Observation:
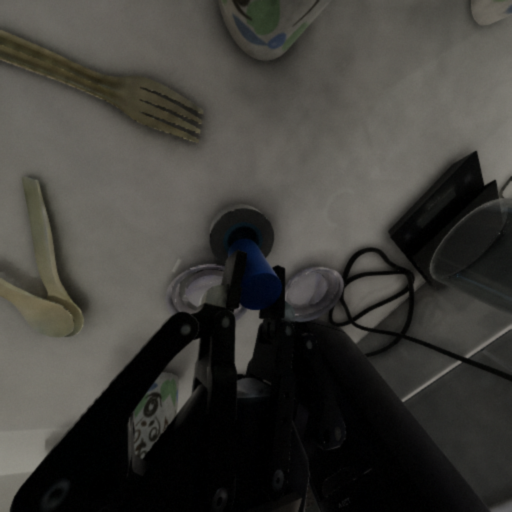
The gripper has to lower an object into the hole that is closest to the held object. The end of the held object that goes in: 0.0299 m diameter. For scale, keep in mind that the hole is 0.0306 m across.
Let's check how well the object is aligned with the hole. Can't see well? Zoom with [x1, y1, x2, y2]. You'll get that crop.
[200, 160, 330, 290]
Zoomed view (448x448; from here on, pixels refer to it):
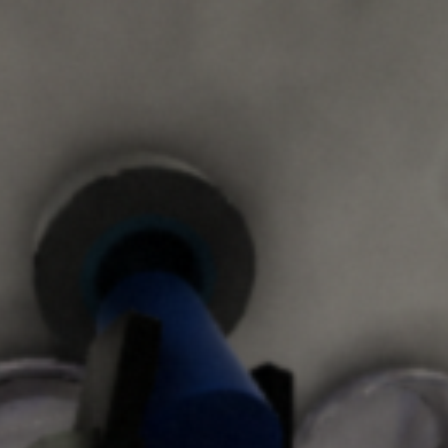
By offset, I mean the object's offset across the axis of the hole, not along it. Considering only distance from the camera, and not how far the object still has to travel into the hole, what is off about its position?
It is too far from the camera
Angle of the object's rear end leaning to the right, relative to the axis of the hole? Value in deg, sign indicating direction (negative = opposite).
1
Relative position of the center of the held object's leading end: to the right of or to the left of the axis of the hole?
Left
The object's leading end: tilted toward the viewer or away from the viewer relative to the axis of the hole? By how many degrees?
Away, 1°
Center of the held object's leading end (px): (150, 320)
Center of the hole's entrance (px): (150, 282)
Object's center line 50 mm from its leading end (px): (195, 425)
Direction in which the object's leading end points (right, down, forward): [-0.25, -0.43, 0.87]
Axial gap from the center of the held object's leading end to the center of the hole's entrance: 4 mm
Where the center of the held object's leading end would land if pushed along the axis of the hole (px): (148, 314)
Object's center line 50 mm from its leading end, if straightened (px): (193, 430)
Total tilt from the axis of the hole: 1°
